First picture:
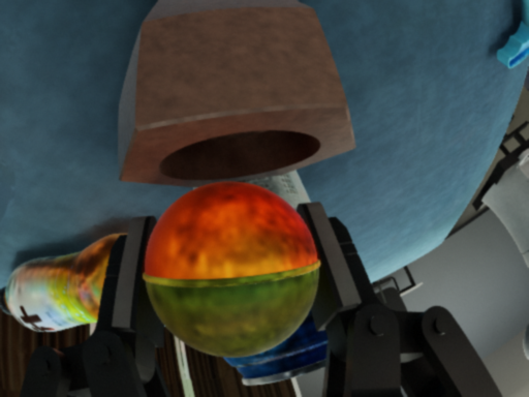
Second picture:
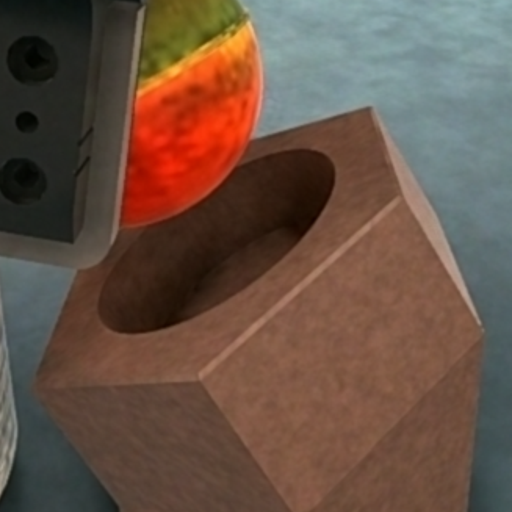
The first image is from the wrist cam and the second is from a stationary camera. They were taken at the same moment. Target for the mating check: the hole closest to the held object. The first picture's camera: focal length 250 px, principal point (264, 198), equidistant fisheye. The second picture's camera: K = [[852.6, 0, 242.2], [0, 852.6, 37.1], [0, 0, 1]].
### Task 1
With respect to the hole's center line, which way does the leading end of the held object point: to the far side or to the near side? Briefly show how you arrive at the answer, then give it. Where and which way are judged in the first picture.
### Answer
If it were straight, the held object would be seen about 80° from end-on
It's seen about 76° from end-on
Its rear end leans 80 - 76 = 4° to the near side, so its leading end points to the far side
Final answer: Far side
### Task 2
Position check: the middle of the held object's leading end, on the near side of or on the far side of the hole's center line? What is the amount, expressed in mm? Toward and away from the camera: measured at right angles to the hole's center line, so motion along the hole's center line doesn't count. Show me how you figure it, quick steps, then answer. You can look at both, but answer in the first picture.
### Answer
The first picture: leading end at (225, 184), hole at (240, 161)
The second picture: leading end at (183, 203), hole at (214, 232)
Let g be the gap along the axis, d the offset away from the first picture's camera, and s the offset to the right in the first picture
s ≈ -5.2 mm
In the first picture it looks 5.9 mm out along the axis: 0.97 g + 0.25 d + 0.01 s = 5.9
In the second picture it looks -1.8 mm across the axis (right is positive): -0.96 d - 0.29 s = -1.8
Solving: g = 5.2 mm, d = 3.4 mm
Final answer: Far side, 3.4 mm
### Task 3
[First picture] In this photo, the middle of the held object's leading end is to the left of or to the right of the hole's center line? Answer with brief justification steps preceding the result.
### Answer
Leading end at (225, 184), hole at (240, 161)
Gap along the axis ≈ 5.2 mm
Pushed straight in, it lands at (223, 167)
Its miss has a component of 18.0 px left
Scale that way ≈ 3.44 px/mm
Offset = 18.0 / 3.44 = 5.2 mm
Final answer: Left
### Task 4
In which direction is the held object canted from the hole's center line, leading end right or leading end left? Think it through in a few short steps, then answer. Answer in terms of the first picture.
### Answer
Leading end at (225, 184)
30 mm back along its center line: (233, 287)
If it were straight, that would be at (241, 285)
The difference has a component of 8.4 px left
At about 3.46 px/mm, that's 8.4 / 3.46 = 2.4 mm
Its rear end leans asin(2.4 / 30) = 5° that way, so its leading end points right
Final answer: Right
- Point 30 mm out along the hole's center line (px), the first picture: (257, 267)
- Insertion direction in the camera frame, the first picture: [-0.16, -0.98, 0.09]
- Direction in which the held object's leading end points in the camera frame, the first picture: [-0.09, -0.98, 0.17]
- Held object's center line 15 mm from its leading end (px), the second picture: (142, 127)
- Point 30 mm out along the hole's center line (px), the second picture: (117, 85)
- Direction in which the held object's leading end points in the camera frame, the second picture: [0.44, 0.88, 0.15]
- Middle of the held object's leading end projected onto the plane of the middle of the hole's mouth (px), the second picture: (198, 227)
